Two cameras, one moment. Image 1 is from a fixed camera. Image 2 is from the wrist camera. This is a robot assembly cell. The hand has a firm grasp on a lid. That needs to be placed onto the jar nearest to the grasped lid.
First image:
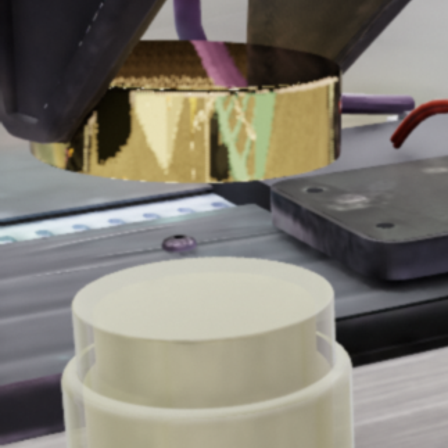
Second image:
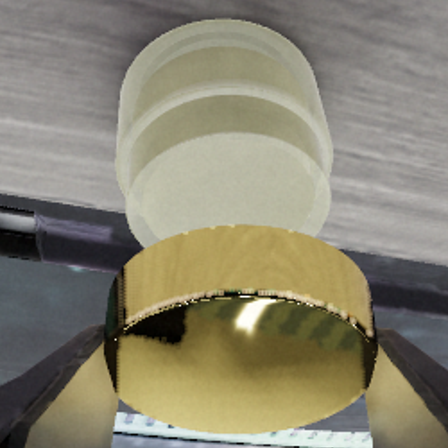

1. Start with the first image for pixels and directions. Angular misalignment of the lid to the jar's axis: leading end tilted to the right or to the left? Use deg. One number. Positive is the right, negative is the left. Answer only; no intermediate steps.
-3
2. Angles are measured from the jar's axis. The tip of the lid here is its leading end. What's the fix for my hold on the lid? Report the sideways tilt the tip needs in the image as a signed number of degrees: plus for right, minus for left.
3°
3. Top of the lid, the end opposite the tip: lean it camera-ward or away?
Camera-ward
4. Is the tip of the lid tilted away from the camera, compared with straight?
No
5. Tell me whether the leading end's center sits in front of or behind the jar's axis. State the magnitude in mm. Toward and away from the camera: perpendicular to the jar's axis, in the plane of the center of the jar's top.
1.3 mm behind
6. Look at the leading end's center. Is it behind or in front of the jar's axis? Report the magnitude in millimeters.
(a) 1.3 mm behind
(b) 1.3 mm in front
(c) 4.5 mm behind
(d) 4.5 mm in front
a
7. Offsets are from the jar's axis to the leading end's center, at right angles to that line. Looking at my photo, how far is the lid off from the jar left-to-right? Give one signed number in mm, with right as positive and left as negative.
-1.6 mm
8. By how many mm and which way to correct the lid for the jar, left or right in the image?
1.6 mm right
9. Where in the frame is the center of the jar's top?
[203, 295]
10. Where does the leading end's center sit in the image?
[186, 149]
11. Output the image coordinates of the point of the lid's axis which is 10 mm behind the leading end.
[186, 94]
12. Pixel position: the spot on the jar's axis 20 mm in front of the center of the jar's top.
[198, 190]
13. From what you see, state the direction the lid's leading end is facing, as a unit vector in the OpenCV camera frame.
[-0.04, 0.95, 0.31]
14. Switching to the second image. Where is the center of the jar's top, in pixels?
[229, 211]
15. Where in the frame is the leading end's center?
[239, 312]
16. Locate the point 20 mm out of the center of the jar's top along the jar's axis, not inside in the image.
[235, 279]
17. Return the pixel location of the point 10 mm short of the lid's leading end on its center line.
[240, 352]
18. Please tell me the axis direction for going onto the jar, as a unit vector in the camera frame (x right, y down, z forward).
[-0.08, -0.76, 0.65]
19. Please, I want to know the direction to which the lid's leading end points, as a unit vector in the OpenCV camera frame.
[-0.01, -0.75, 0.66]
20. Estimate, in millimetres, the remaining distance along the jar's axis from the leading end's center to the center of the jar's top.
27.3 mm
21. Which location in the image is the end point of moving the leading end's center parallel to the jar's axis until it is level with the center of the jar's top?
[230, 216]
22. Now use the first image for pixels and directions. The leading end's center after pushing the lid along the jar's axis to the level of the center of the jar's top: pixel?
[194, 293]
